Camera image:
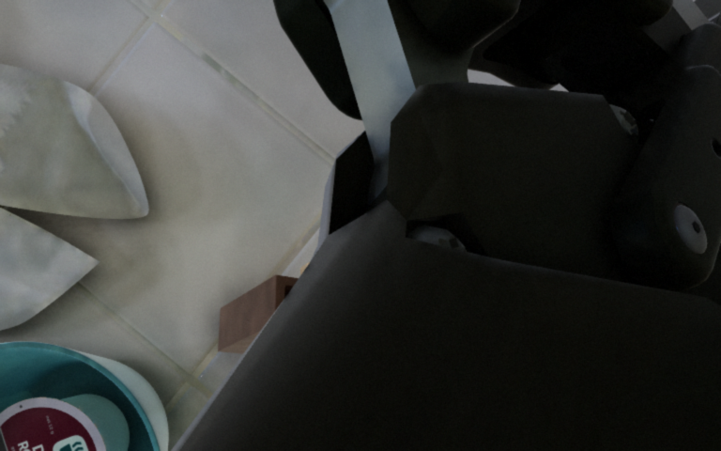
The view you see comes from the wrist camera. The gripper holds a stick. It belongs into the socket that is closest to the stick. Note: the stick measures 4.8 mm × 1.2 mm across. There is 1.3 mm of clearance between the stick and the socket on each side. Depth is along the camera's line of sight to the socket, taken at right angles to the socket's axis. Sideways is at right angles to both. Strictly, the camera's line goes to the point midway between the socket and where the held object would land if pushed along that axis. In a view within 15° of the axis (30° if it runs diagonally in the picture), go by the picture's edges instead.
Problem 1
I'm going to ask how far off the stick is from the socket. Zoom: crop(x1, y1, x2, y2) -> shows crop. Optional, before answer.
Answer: crop(240, 230, 340, 330)
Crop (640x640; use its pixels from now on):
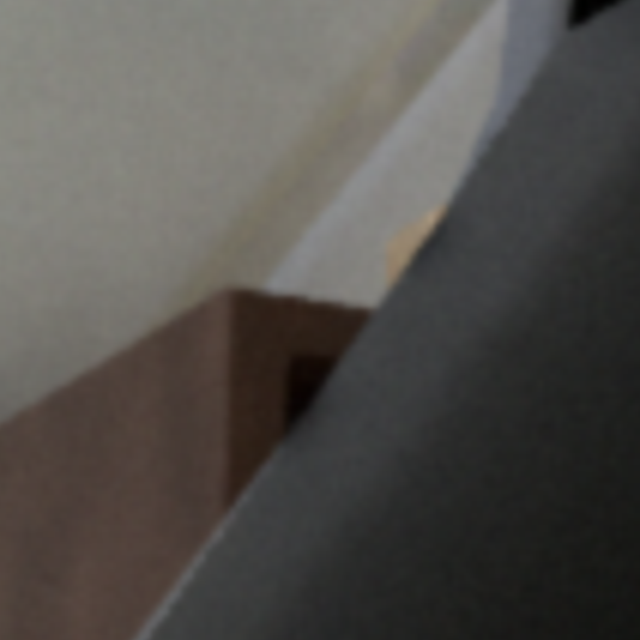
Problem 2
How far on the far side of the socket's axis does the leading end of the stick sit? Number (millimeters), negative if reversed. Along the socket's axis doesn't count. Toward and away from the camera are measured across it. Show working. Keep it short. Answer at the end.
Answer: Leading end at (396, 280), socket at (317, 420)
Gap along the axis ≈ 7.0 mm
Pushed straight in, it lands at (339, 312)
Its miss has a component of 71.8 px farther from the camera
Scale that way ≈ 15.77 px/mm
Offset = 71.8 / 15.77 = 4.6 mm
Answer: 4.6
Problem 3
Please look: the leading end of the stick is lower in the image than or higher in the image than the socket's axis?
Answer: higher
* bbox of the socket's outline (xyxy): [283, 351, 349, 489]
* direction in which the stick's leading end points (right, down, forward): [-0.61, 0.36, 0.71]
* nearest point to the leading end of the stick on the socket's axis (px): (373, 390)
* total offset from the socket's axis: 6.5 mm
